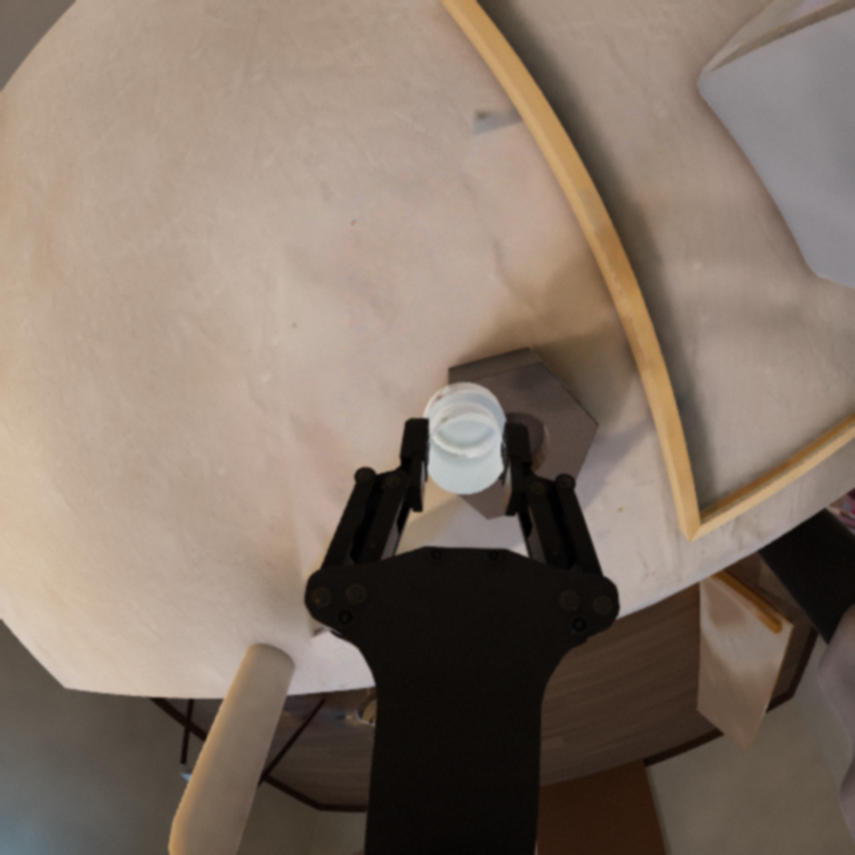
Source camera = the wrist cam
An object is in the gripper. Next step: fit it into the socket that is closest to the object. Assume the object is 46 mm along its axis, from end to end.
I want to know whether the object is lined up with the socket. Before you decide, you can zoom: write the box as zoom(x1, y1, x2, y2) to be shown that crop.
zoom(300, 160, 650, 510)
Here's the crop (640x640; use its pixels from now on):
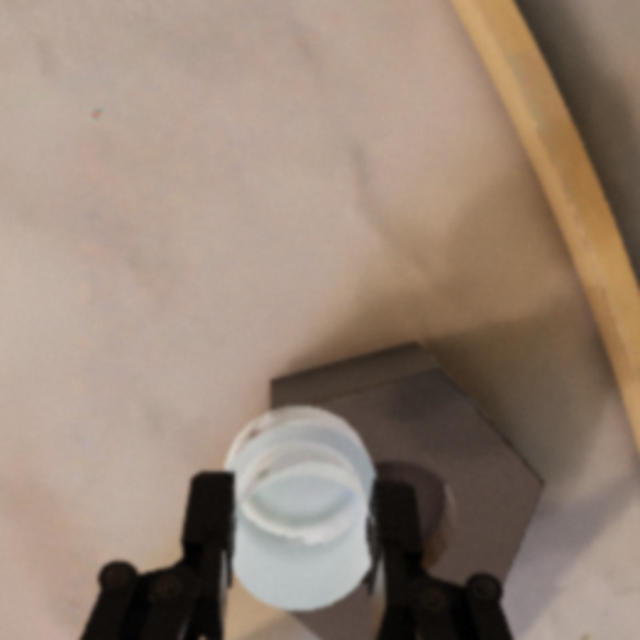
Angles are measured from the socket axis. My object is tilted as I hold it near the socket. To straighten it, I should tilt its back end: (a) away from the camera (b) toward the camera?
a
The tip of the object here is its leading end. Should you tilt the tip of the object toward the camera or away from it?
toward
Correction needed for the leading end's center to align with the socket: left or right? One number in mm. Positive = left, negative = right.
-22.4
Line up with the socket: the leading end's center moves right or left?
Right
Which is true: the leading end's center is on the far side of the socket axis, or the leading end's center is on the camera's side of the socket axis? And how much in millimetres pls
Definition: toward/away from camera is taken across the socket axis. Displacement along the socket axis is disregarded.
Camera's side, 34.0 mm
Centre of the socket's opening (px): (389, 525)
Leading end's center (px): (296, 475)
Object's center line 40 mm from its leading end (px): (299, 537)
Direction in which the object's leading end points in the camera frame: [0.06, -0.33, 0.94]
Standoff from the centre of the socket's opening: 29.7 mm
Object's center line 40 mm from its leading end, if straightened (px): (301, 546)
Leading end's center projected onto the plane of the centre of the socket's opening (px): (294, 438)
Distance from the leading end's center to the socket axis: 40.7 mm
